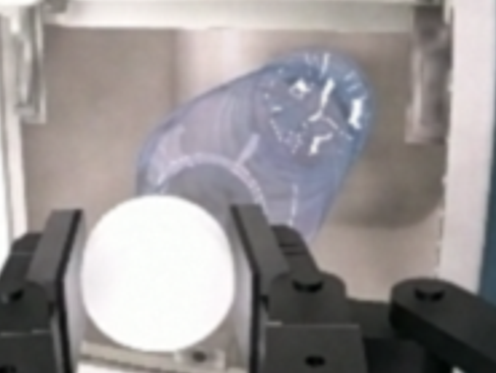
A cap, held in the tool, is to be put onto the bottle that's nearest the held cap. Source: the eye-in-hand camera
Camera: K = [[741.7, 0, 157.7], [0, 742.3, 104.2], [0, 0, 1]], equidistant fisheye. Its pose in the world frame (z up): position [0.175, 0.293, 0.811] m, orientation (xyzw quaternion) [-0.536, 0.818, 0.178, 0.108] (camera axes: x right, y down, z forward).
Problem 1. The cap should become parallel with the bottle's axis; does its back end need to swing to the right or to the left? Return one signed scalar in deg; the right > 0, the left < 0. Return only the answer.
-22

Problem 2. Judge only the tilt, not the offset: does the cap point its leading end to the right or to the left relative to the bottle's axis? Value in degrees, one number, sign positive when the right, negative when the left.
-22

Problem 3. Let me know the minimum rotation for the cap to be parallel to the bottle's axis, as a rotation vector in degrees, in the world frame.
[-20, 11, 0]

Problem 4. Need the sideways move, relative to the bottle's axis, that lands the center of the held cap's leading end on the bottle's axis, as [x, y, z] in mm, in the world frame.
[0.7, 0.2, 0.0]

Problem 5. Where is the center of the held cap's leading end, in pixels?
(157, 265)

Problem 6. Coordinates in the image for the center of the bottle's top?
(207, 211)

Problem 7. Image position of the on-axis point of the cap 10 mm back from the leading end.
(158, 285)

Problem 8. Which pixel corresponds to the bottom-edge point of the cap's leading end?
(157, 330)

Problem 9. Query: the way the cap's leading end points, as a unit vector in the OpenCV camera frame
[-0.01, -0.21, 0.98]

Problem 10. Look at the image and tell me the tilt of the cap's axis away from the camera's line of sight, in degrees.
24

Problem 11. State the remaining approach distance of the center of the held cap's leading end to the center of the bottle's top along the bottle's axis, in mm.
35.3 mm

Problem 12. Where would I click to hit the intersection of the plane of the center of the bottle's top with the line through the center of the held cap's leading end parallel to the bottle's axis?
(209, 213)

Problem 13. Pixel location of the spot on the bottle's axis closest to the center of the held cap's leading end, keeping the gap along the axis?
(155, 262)

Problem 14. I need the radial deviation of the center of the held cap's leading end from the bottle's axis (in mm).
0.7
